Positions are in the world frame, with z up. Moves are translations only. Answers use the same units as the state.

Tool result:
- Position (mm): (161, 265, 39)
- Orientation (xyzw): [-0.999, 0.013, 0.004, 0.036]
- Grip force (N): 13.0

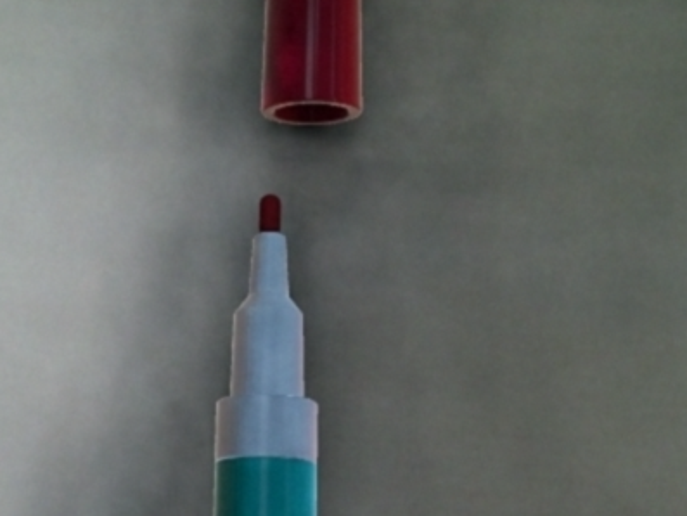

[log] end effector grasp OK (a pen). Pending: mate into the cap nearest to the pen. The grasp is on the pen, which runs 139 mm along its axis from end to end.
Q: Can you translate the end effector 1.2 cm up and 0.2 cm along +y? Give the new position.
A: (161, 267, 51)
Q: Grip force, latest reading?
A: 13.0 N
